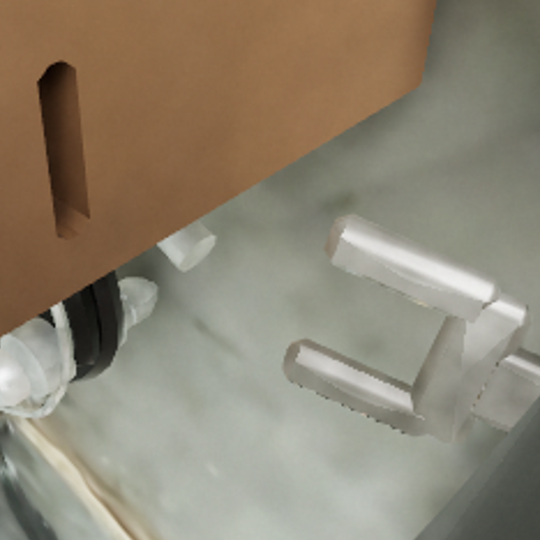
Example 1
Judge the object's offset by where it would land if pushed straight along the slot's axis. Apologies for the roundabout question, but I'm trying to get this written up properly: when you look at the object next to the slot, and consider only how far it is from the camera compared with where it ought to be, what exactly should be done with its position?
Move it closer to the camera

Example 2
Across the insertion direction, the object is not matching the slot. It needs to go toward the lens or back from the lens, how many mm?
Toward the lens, 2.8 mm.

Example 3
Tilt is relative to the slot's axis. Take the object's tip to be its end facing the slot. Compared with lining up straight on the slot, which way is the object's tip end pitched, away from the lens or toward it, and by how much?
Toward the lens, 19°
